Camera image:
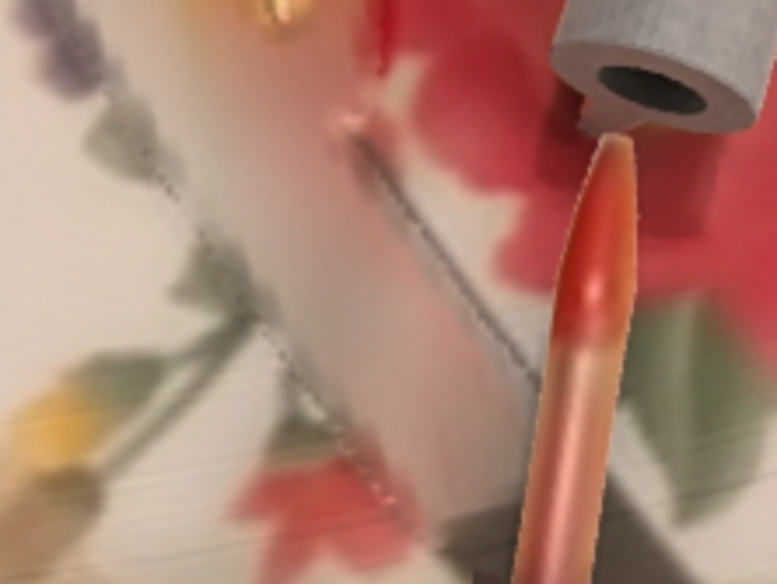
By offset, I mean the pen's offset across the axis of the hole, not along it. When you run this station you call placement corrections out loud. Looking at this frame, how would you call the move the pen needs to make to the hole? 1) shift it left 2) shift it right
2

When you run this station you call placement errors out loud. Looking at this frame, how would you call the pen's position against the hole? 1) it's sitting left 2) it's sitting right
1

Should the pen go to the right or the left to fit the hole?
It should go to the right.

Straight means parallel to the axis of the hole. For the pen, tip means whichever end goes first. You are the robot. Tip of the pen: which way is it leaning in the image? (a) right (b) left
b

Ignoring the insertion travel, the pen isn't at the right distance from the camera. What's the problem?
It's too far from the camera.
